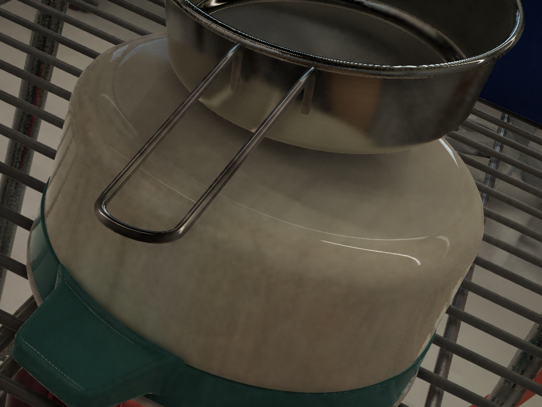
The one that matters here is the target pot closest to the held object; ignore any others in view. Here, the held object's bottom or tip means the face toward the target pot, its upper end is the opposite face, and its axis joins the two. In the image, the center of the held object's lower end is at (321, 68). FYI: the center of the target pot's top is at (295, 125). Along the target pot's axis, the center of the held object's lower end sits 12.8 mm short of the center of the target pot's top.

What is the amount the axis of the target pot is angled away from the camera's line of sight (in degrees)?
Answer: 64.1

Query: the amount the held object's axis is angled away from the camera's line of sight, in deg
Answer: 61.1

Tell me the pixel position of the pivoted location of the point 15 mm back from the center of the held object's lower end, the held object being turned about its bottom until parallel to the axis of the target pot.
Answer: (340, 21)

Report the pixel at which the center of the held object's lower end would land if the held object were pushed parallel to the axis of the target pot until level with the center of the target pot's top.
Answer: (306, 106)

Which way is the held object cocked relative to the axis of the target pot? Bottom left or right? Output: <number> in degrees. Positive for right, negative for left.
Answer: 9.1

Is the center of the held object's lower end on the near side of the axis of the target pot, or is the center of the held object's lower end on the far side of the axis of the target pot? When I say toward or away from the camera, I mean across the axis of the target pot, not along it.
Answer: Far side

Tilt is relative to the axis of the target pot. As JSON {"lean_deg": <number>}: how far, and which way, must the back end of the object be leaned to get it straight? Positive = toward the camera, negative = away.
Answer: {"lean_deg": -7.1}

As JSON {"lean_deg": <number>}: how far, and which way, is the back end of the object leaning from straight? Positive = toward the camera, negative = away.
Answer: {"lean_deg": 7.1}

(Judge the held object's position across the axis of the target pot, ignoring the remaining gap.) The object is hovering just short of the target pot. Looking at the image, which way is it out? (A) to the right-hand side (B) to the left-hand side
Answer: A
